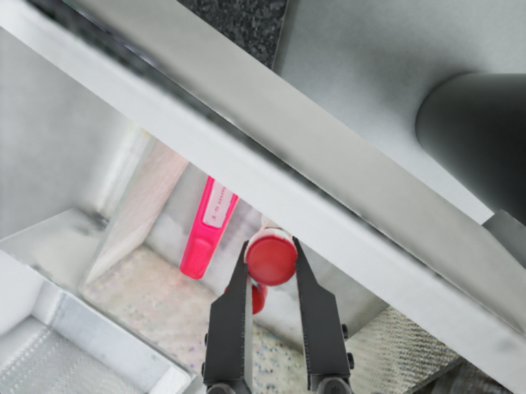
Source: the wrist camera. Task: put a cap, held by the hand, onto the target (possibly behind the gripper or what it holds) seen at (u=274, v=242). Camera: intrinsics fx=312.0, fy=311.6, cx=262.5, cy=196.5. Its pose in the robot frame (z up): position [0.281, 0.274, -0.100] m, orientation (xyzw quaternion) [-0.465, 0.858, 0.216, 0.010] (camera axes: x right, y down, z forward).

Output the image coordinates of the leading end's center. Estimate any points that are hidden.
(271, 252)
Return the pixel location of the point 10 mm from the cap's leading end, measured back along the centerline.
(271, 259)
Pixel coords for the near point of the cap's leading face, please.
(279, 229)
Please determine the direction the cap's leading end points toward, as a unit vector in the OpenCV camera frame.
[0.05, -0.12, 0.99]
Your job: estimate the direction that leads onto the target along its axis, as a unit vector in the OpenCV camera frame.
[0.22, -0.36, 0.91]
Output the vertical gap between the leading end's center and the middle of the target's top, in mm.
8 mm
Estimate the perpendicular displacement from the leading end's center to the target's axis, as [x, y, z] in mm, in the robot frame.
[0.4, 0.1, 0.0]
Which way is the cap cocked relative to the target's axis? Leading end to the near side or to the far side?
Far side
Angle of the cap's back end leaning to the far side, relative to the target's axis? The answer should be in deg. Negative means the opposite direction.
-17.1
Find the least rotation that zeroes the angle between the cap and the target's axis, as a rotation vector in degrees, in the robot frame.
[-16, -7, 0]
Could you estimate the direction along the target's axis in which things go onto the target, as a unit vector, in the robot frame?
[0.00, 0.00, -1.00]
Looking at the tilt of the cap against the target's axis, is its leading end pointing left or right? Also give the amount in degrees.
Left, 4.3 degrees
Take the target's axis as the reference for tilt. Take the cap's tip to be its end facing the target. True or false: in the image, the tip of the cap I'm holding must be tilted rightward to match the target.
True
